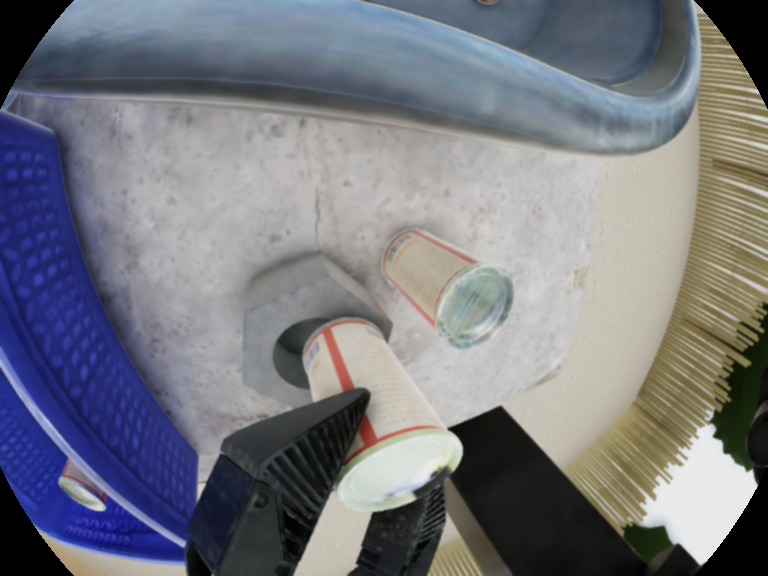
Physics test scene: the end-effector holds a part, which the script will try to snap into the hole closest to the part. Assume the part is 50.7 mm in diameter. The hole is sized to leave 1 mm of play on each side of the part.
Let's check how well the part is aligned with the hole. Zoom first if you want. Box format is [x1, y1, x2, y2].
[230, 300, 490, 560]
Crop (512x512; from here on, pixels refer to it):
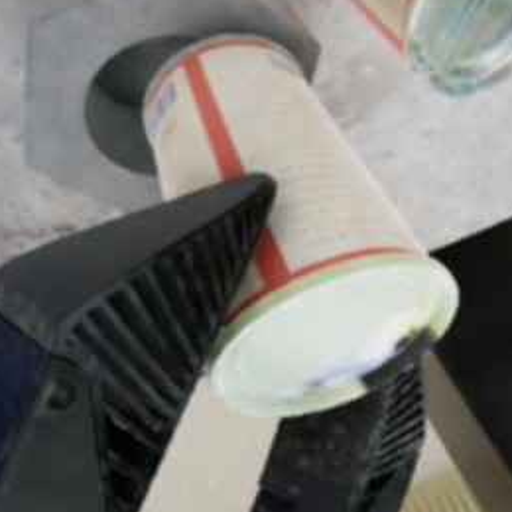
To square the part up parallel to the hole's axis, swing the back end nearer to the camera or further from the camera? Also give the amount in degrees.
further, 1°
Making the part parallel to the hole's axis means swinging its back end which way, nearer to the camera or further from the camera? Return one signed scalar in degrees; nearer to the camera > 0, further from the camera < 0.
-1
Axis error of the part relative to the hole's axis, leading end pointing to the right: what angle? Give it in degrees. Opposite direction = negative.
-1
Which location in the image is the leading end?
(226, 108)
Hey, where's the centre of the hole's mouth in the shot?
(170, 111)
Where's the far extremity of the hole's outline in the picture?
(191, 172)
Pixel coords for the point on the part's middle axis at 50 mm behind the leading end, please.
(278, 223)
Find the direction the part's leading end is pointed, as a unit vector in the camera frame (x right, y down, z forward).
[-0.34, -0.35, 0.87]
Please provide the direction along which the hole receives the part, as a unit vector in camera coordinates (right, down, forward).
[-0.33, -0.38, 0.87]
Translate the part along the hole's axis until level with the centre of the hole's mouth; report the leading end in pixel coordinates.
(223, 100)
